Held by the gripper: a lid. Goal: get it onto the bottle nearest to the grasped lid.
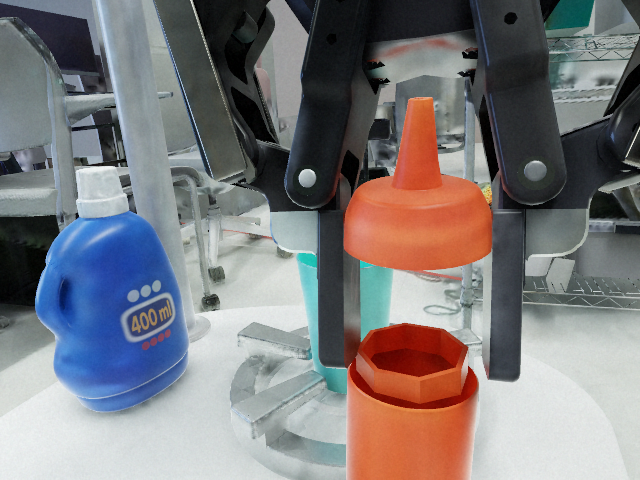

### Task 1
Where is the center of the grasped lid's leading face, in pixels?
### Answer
(415, 239)
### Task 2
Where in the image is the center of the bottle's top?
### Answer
(411, 348)
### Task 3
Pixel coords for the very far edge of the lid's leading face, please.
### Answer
(415, 214)
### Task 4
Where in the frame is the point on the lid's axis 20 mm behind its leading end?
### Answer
(414, 156)
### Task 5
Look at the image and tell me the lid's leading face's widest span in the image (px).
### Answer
153
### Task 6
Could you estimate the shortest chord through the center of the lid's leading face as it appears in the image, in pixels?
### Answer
58
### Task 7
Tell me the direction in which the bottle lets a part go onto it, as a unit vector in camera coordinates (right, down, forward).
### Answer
[0.06, 0.96, 0.28]
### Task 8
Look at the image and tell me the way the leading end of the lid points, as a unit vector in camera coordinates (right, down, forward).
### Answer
[0.09, 0.92, 0.38]
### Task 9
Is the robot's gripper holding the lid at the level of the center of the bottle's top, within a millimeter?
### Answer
no
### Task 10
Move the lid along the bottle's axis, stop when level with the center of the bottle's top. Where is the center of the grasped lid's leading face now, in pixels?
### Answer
(415, 355)
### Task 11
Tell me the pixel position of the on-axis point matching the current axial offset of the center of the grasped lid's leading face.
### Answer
(411, 235)
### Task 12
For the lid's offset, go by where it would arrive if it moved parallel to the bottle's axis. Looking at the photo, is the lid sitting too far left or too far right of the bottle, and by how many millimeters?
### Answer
Too far right, 1.0 mm
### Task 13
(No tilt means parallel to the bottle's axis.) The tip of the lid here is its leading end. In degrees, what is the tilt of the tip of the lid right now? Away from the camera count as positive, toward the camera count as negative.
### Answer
+6°
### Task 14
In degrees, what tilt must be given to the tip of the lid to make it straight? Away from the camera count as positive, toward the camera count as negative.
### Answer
-6°
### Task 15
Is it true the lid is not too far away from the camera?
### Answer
Yes
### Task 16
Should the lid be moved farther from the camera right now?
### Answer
Yes
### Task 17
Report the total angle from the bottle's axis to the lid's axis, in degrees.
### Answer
6
